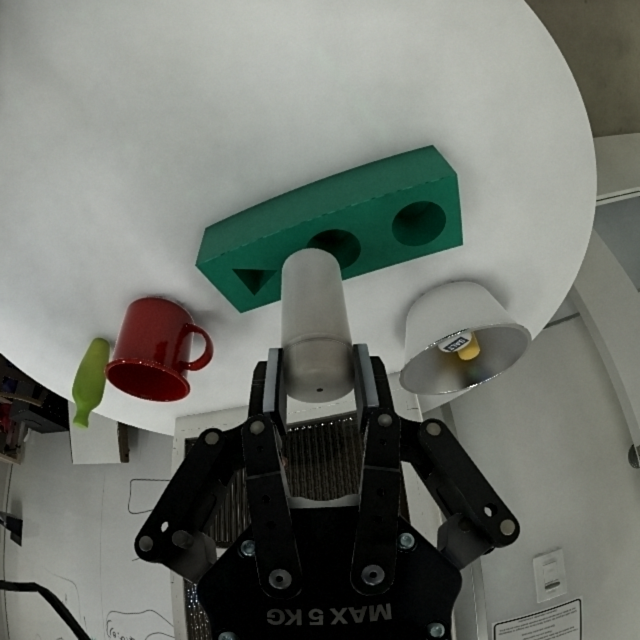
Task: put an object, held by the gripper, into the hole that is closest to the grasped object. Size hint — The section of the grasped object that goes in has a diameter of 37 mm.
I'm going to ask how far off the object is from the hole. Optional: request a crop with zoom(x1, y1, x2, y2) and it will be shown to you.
zoom(180, 200, 500, 520)
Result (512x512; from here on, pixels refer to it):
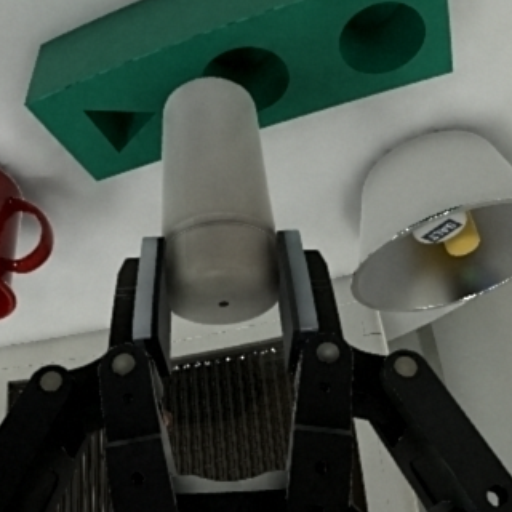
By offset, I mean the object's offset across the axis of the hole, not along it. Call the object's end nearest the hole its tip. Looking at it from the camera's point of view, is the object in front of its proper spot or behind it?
front
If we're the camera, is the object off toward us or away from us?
toward us
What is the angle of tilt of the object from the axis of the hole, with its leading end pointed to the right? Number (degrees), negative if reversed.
0
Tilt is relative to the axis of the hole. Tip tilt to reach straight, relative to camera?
4° toward the camera.
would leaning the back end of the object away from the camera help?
yes
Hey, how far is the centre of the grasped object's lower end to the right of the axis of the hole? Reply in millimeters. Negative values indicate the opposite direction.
-16.3
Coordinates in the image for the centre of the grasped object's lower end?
[209, 111]
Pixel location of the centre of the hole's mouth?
[245, 82]
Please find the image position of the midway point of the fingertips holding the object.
[220, 256]
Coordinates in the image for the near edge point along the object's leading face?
[203, 75]
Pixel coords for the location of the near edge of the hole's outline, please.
[242, 47]
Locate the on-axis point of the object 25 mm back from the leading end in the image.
[212, 155]
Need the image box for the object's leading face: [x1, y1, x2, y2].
[164, 75, 253, 143]
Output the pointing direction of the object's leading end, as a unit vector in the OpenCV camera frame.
[-0.06, -0.76, 0.65]
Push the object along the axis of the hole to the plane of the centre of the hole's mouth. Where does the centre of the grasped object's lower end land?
[206, 77]
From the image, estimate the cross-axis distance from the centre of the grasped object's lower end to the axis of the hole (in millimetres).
17.0
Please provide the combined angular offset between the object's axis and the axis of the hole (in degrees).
4
